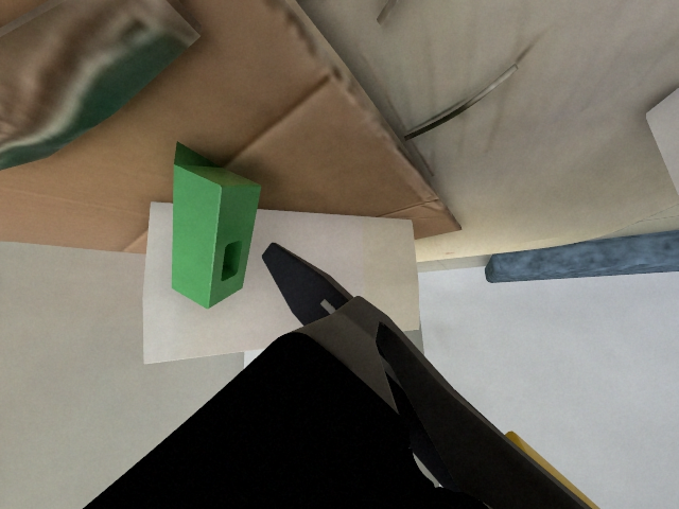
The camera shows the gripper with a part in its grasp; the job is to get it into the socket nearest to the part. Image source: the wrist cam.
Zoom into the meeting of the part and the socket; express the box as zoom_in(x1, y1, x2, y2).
zoom_in(200, 160, 380, 340)
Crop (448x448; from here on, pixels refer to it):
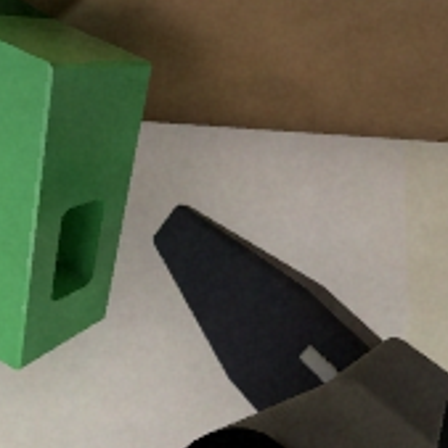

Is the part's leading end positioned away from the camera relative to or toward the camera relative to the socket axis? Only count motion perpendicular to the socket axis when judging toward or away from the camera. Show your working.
Leading end at (167, 220), socket at (78, 250)
Gap along the axis ≈ 6.6 mm
Pushed straight in, it lands at (134, 204)
Its miss has a component of 23.8 px away from the camera
Scale that way ≈ 3.59 px/mm
Offset = 23.8 / 3.59 = 6.6 mm
=> away

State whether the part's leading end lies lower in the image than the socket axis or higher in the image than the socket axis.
higher

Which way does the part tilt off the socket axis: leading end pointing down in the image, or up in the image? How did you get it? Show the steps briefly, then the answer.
Leading end at (167, 220)
30 mm back along its center line: (294, 349)
If it were straight, that would be at (330, 301)
The difference has a component of 59.6 px down in the image
At about 6.7 px/mm, that's 59.6 / 6.7 = 8.9 mm
Its rear end leans asin(8.9 / 30) = 17° that way, so its leading end points up in the image
=> up

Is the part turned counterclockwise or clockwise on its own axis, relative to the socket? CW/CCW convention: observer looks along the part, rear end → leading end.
clockwise

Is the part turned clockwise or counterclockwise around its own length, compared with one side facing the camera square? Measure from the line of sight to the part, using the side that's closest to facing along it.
counterclockwise

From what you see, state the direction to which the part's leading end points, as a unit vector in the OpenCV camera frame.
[-0.72, -0.65, 0.26]

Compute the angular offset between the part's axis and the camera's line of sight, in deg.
61

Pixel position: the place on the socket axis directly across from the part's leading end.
(114, 269)
